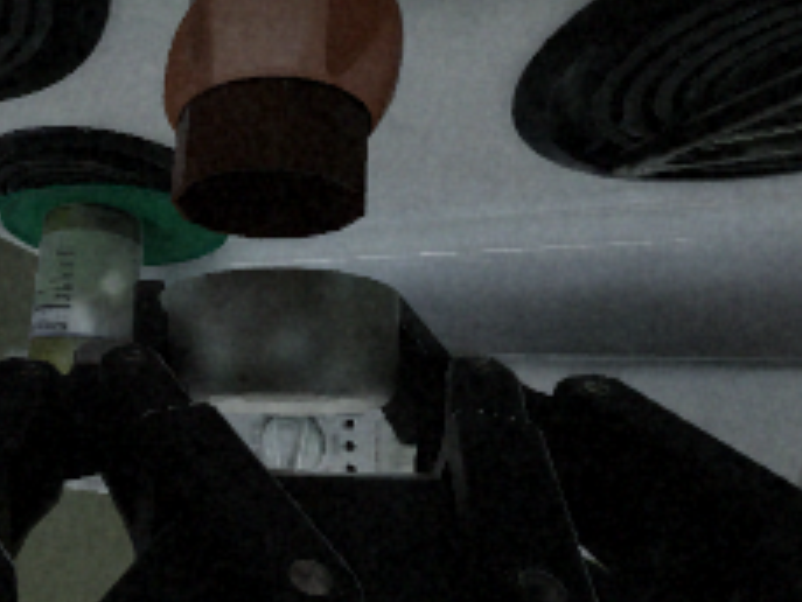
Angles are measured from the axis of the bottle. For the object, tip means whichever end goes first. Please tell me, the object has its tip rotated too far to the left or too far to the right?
Too far to the left.
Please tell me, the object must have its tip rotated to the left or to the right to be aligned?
To the right.
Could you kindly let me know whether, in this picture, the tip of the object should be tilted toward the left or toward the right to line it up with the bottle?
The tip should be tilted toward the right.
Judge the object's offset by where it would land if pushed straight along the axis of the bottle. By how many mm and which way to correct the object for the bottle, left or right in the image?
3 mm left
